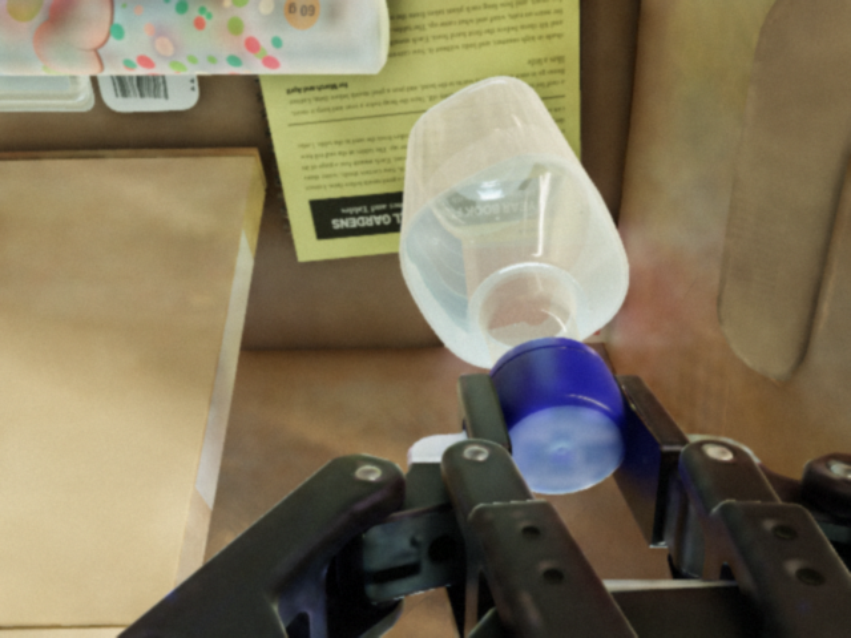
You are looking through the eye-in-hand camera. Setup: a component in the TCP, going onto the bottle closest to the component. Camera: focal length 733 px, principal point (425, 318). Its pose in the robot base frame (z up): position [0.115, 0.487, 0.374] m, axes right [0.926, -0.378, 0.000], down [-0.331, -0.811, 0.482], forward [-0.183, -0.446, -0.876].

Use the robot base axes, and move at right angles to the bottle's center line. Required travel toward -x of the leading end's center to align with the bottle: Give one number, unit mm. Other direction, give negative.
0.5
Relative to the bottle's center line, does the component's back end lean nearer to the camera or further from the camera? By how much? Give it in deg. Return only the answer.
6 degrees further
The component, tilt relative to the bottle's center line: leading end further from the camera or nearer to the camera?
Nearer
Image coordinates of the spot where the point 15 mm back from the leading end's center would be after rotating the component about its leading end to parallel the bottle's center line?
(556, 423)
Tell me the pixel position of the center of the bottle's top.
(536, 354)
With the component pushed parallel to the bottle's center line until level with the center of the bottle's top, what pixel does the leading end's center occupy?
(538, 353)
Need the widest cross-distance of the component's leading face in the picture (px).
124
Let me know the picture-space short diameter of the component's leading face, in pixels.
93
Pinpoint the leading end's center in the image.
(546, 384)
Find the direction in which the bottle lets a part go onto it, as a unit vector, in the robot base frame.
[0.00, 0.00, -1.00]
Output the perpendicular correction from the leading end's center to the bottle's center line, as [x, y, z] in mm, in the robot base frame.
[-0.5, 0.0, 0.0]
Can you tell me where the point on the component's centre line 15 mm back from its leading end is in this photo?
(556, 428)
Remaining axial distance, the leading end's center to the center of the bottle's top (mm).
13.4 mm
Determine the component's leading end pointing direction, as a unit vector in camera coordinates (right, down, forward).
[-0.01, -0.58, 0.82]
